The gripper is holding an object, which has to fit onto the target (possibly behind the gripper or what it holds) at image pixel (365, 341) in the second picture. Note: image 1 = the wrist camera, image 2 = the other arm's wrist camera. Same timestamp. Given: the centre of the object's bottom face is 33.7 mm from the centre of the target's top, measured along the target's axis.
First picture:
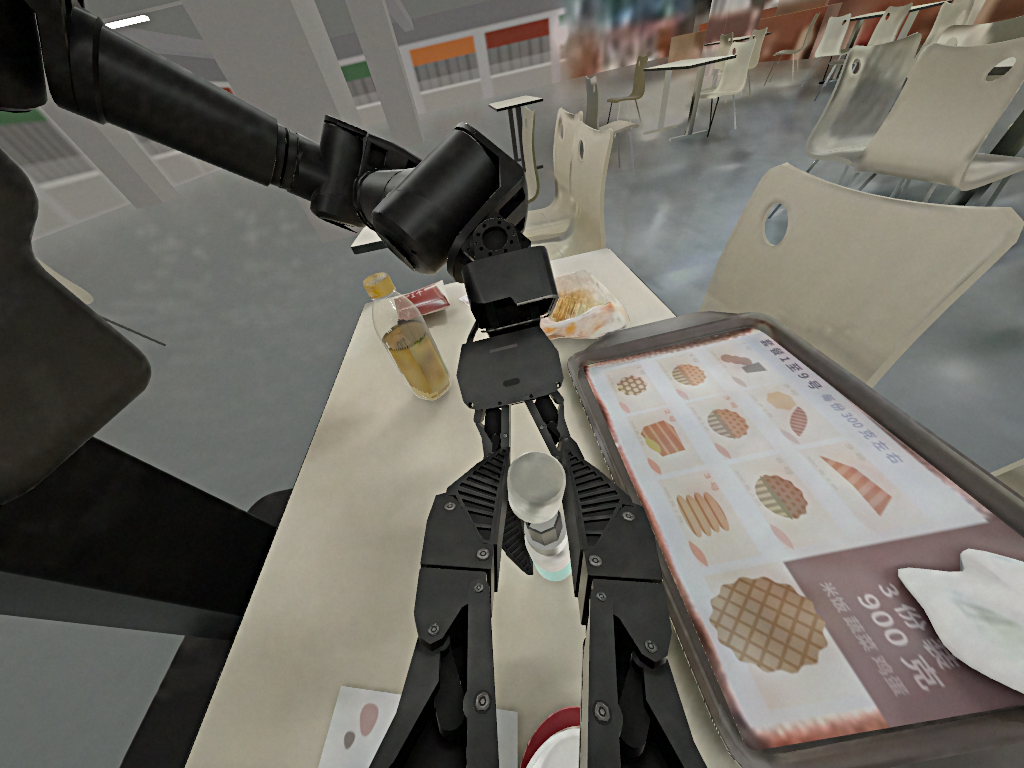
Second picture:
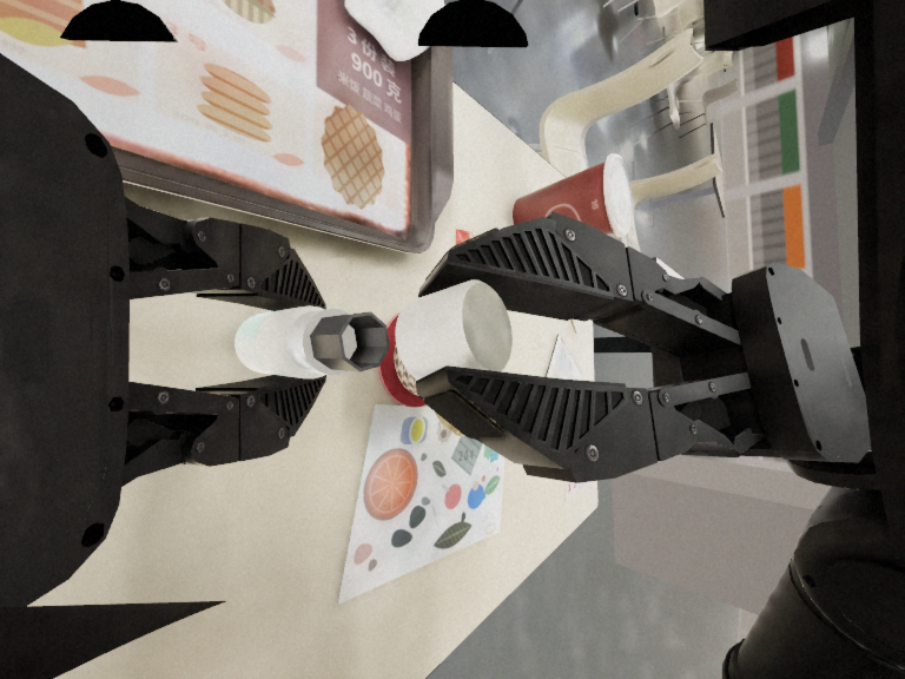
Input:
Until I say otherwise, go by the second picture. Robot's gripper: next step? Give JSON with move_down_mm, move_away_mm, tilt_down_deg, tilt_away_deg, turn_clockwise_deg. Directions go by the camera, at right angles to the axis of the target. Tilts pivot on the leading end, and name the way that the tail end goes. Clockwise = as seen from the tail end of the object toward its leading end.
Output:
{"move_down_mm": -0.4, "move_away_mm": -2.5, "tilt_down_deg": 9, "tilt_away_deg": -3, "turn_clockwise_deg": 0}
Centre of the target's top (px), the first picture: [541, 514]
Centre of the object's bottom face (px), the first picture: [534, 495]
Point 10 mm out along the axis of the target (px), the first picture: [539, 508]
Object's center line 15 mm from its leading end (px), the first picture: [535, 484]
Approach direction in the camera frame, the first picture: [0.18, 0.68, 0.71]
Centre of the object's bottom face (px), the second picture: [428, 341]
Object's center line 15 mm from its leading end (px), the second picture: [461, 333]
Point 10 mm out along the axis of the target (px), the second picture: [380, 340]
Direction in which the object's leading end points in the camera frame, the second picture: [-0.77, 0.17, 0.61]
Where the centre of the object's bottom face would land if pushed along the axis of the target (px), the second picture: [371, 342]
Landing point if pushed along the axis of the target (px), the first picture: [541, 518]

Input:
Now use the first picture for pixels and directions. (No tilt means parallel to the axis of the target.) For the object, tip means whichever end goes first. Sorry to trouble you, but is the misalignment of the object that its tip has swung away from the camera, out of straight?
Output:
Yes

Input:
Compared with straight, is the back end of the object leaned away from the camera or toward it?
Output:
Toward the camera

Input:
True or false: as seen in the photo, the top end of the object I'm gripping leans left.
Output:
False
